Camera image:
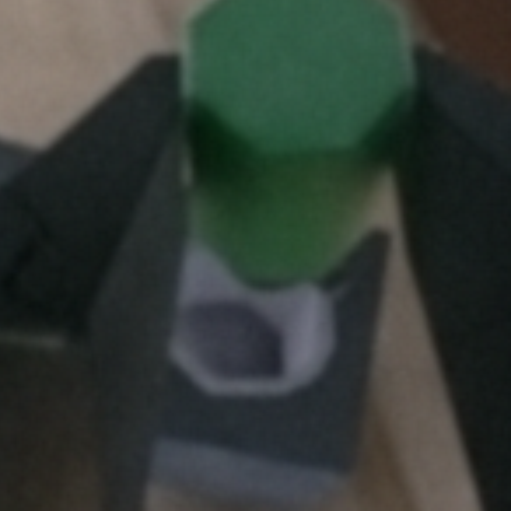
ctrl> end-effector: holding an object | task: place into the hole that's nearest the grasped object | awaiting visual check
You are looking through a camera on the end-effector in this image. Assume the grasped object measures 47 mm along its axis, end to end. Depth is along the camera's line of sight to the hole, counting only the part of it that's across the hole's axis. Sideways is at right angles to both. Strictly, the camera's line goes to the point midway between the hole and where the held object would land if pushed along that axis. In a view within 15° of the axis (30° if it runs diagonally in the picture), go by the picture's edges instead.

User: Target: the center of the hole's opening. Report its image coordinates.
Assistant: (245, 310)
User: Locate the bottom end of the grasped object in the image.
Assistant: (272, 245)
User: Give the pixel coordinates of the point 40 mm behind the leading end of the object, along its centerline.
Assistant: (293, 88)
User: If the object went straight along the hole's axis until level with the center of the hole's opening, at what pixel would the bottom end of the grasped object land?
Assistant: (247, 300)
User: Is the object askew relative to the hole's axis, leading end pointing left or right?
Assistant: right
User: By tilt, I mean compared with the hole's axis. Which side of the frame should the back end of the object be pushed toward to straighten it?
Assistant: Right
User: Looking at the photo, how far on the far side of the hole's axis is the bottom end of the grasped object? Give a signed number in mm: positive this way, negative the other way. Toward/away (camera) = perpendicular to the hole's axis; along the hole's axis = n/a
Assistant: 1.5
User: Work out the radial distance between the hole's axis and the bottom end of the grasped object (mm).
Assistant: 1.5 mm
